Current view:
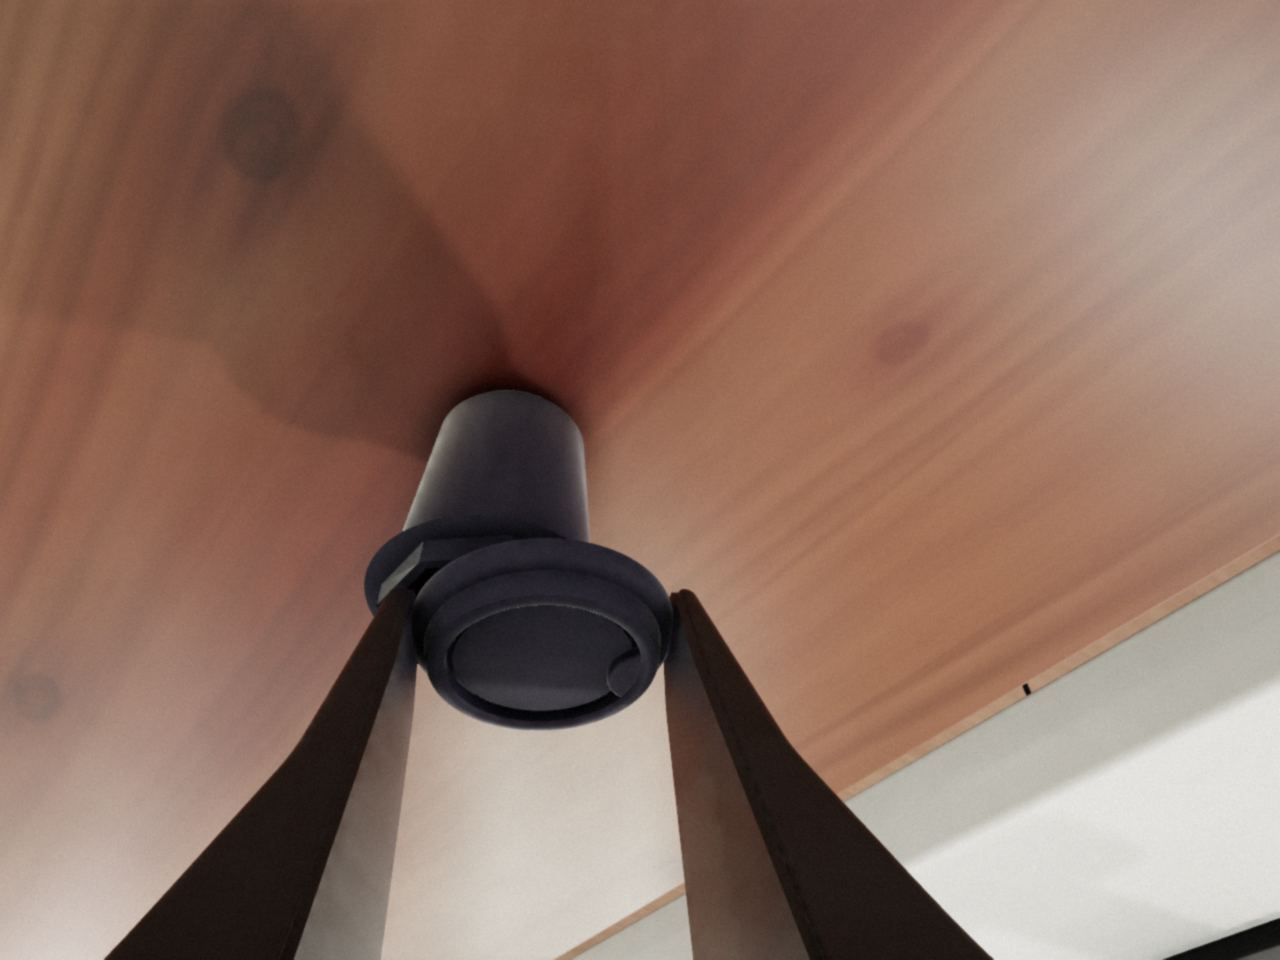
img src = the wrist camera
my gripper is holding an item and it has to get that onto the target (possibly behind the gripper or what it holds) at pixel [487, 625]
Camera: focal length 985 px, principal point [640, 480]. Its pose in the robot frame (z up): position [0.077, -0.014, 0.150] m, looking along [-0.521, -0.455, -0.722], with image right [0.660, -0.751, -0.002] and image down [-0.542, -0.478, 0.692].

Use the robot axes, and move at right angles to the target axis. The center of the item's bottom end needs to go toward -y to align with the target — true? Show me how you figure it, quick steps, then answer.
Move to the right ≈ -7.8 mm, along [0.53, -0.85, 0.00]
Move further from the camera ≈ 3.5 mm, along [-0.85, -0.53, 0.00]
y: -7.8 × -0.85 + 3.5 × -0.53 = 4.8 mm
Answer: no
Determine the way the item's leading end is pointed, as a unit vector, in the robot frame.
[-0.05, 0.06, -1.00]
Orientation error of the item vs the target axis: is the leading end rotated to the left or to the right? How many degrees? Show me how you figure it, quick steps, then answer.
Leading end at [543, 625]
10 mm back along its center line: [543, 686]
If it were straight, that would be at [538, 686]
The difference has a component of 5.7 px to the right
At about 7.65 px/mm, that's 5.7 / 7.65 = 0.7 mm
Its rear end leans asin(0.7 / 10) = 4° that way, so its leading end points to the left
Answer: left, 4°
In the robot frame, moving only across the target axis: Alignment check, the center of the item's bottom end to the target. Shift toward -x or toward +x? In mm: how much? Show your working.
Move to the right ≈ -7.8 mm, along [0.53, -0.85, 0.00]
Move further from the camera ≈ 3.5 mm, along [-0.85, -0.53, 0.00]
x: -7.8 × 0.53 + 3.5 × -0.85 = -7.1 mm
Answer: -x, 7.1 mm
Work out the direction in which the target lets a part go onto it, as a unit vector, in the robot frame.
[0.00, 0.00, -1.00]
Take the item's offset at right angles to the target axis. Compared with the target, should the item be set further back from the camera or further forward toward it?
Further back
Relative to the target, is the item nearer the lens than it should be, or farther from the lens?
Nearer
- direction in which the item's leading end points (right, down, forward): [-0.07, -0.69, 0.72]
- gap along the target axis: 1.7 mm
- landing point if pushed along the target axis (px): [544, 615]
